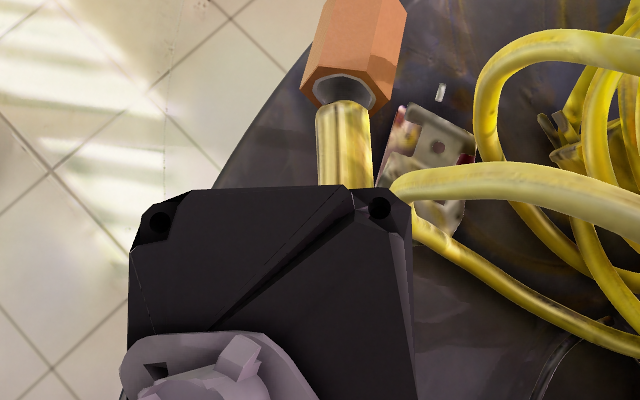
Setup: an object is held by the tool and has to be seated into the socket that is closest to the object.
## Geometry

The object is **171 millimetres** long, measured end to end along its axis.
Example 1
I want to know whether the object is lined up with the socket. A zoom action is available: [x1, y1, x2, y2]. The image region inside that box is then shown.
[270, 50, 420, 200]
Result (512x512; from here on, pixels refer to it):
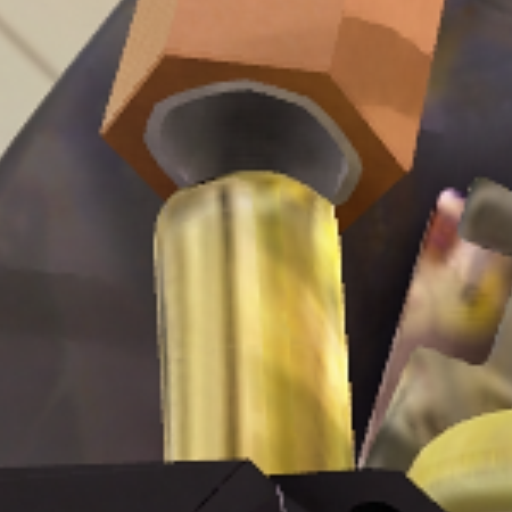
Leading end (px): (242, 182)
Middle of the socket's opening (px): (252, 154)
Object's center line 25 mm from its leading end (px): (257, 424)
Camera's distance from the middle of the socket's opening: 19.8 cm
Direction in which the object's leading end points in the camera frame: [-0.05, -0.98, 0.18]
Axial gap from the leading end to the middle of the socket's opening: 3.9 mm
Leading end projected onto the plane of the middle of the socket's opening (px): (249, 151)
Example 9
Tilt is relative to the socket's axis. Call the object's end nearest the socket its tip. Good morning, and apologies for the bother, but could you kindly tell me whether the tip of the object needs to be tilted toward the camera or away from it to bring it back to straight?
Away
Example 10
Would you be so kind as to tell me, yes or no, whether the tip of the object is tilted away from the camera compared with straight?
No
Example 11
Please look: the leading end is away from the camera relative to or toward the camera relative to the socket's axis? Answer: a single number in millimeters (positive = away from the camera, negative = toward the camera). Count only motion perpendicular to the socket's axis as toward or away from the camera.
-0.3
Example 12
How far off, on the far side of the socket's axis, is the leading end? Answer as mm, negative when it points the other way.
-0.3
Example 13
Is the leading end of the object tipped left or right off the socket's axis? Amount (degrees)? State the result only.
Left, 16°
